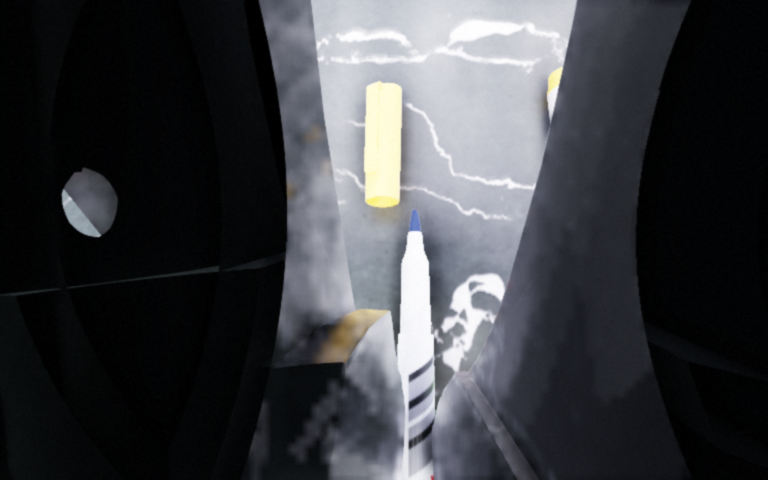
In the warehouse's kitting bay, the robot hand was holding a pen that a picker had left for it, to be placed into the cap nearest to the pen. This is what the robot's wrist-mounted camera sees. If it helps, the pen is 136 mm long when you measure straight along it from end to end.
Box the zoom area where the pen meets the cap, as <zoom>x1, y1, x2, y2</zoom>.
<zoom>320, 180, 500, 360</zoom>
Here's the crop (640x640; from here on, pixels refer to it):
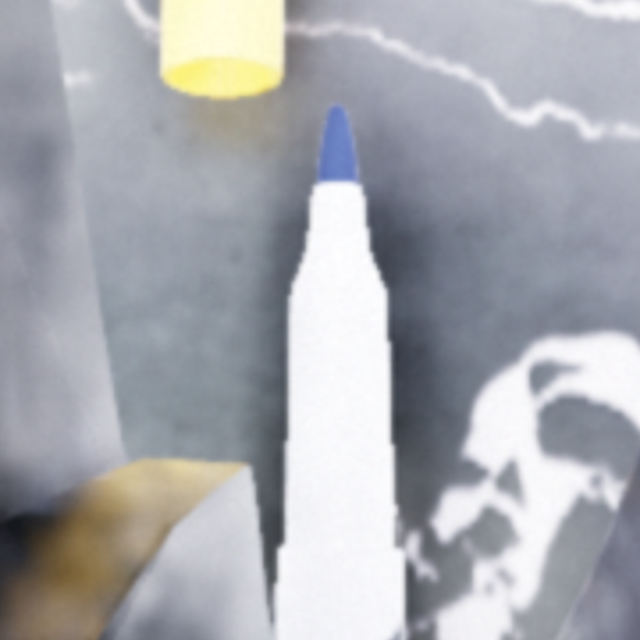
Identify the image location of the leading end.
(337,104)
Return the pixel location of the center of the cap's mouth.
(221,78)
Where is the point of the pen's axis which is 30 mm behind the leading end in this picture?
(339,458)
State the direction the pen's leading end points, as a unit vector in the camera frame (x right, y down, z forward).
[0.02, -0.97, 0.24]
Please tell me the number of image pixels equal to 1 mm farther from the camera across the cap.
3.8
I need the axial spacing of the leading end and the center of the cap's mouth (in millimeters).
3 mm
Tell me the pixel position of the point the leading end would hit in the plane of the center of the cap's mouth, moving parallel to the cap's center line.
(337,69)
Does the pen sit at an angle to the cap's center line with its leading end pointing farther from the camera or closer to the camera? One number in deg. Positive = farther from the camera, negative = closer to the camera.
1
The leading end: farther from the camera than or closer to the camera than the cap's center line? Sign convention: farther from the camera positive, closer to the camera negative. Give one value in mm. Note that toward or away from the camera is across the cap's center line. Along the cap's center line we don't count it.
-2
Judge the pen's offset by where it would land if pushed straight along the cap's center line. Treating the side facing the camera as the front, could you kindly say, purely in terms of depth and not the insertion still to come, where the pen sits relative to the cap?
In front of it
